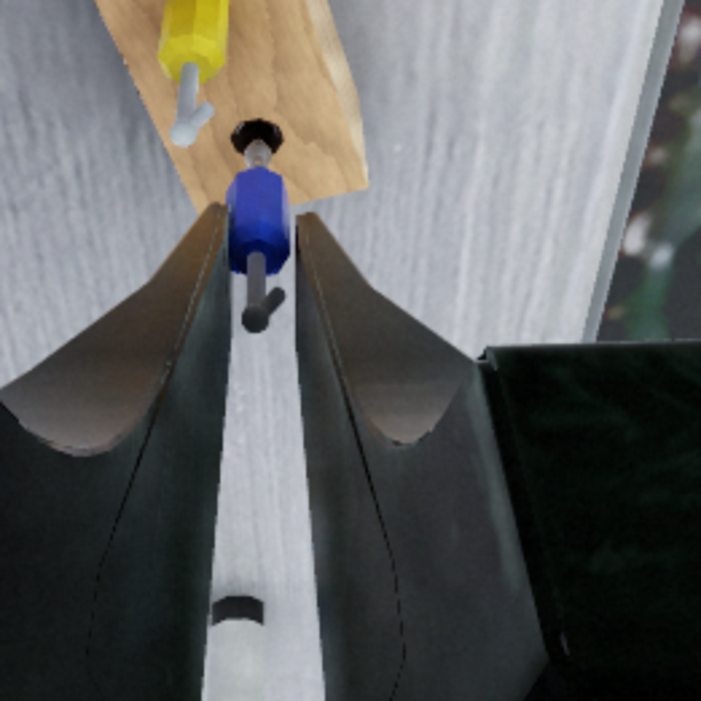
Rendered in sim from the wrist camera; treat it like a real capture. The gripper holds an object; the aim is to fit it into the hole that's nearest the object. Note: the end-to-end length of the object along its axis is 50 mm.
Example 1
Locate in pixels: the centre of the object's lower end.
[258, 142]

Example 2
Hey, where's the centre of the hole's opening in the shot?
[257, 138]

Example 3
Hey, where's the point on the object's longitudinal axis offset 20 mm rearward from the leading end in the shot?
[257, 202]

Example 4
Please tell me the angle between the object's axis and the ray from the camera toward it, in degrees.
27.0

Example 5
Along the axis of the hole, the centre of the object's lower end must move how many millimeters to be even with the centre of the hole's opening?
1 mm

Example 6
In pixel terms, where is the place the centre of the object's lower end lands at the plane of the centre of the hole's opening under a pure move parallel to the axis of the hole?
[258, 138]

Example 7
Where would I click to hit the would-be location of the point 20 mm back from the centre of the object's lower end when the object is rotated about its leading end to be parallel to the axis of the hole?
[257, 232]

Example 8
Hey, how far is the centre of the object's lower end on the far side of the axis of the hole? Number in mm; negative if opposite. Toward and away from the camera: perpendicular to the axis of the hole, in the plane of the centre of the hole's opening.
0

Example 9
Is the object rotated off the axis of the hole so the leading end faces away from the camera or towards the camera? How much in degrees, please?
16.7° away

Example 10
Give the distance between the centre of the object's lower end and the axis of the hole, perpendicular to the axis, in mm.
0
